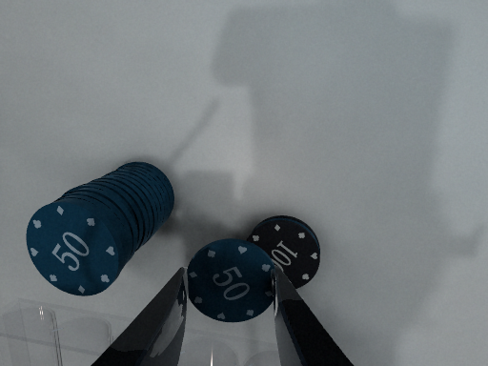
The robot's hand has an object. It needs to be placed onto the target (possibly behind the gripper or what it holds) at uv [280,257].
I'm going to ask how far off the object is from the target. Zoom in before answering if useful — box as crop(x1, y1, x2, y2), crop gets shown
crop(140, 76, 430, 366)
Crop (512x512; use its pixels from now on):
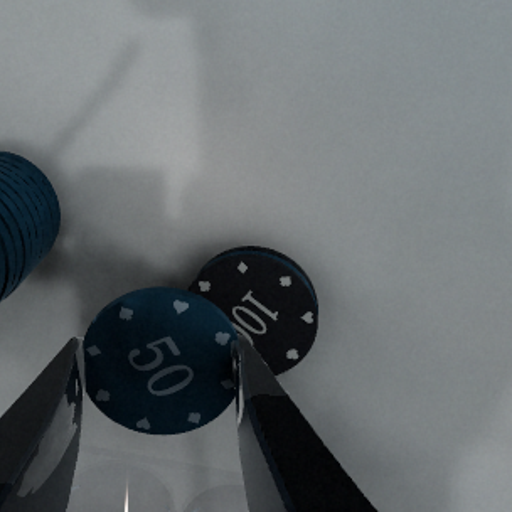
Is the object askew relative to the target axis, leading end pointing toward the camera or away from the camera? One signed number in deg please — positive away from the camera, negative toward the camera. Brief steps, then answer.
If it were straight, the object would be seen about 36° from end-on
It's seen about 36° from end-on
Its back end leans 36 - 36 = 0°
Answer: 0
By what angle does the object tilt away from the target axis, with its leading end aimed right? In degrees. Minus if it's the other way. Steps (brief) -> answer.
Leading end at (162, 359)
10 mm back along its center line: (159, 388)
If it were straight, that would be at (153, 387)
The difference has a component of 6.7 px right
At about 4.58 px/mm, that's 6.7 / 4.58 = 1.5 mm
Its back end leans asin(1.5 / 10) = 9° that way, so its leading end points left
Answer: -9
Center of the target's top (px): (248, 320)
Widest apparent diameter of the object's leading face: 160 px
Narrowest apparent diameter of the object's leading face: 138 px
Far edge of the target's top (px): (237, 378)
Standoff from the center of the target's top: 23.9 mm
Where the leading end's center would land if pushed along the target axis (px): (178, 310)
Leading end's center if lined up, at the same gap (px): (248, 373)
